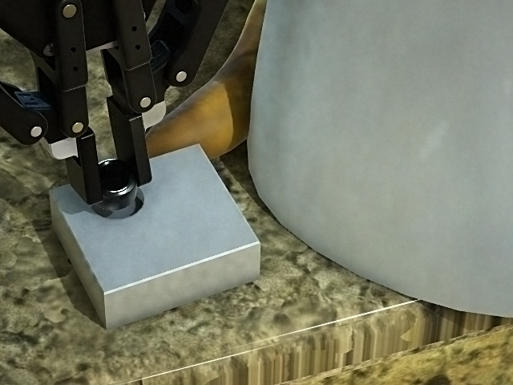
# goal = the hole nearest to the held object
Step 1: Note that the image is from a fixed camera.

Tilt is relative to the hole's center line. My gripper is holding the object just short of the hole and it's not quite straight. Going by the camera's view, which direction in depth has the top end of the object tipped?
Toward the camera
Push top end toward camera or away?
away
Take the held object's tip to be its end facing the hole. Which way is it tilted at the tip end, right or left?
left
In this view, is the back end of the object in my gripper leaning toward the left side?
No
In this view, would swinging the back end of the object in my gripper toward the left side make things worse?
No
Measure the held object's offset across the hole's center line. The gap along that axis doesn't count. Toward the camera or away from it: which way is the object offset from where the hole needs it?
Toward
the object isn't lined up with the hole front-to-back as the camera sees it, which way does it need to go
back, away from the camera
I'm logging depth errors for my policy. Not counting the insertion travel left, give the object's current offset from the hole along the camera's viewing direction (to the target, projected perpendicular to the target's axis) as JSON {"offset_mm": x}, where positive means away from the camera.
{"offset_mm": -4}
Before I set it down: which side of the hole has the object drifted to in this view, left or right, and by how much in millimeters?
Left, 1 millimeter
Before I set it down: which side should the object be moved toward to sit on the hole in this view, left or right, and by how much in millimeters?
Right, 1 millimeter
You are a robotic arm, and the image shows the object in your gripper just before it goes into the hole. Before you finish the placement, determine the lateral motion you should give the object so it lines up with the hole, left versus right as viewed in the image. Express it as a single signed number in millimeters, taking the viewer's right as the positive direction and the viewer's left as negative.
+1 mm
